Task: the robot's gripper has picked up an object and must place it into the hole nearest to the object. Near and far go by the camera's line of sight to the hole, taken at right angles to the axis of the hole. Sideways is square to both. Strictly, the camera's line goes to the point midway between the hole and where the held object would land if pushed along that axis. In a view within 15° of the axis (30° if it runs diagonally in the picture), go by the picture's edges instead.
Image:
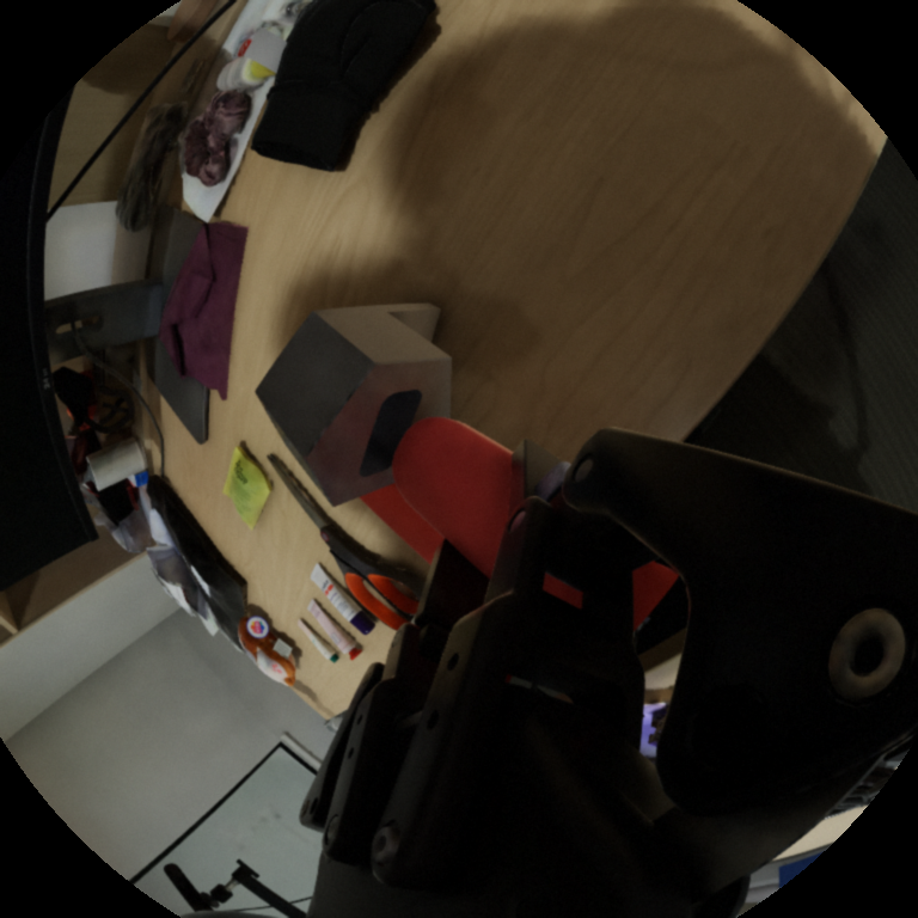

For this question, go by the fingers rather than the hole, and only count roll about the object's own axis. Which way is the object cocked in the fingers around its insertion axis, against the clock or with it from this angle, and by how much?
With the clock, 11.4°
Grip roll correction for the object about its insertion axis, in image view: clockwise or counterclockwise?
counterclockwise
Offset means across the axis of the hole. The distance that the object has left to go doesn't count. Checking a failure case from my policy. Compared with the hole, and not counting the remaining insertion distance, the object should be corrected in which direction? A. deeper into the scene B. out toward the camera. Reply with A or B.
B
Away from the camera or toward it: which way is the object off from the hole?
away
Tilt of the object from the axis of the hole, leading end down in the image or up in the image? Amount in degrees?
down, 5.1°
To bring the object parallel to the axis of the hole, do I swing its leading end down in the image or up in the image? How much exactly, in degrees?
up, 5.1°
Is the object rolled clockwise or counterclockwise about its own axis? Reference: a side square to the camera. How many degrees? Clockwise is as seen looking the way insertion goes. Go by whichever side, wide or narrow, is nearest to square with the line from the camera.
counterclockwise, 16.3°
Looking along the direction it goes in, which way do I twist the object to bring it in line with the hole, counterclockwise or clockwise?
Twist it 20.1° counterclockwise.
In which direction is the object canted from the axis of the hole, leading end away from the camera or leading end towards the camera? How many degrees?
away, 2.8°
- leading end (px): [409, 442]
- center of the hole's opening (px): [389, 435]
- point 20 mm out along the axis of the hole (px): [425, 469]
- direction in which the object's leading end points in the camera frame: [-0.74, -0.54, 0.39]
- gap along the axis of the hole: 2.7 mm
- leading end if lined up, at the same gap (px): [394, 439]
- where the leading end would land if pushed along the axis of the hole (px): [404, 438]
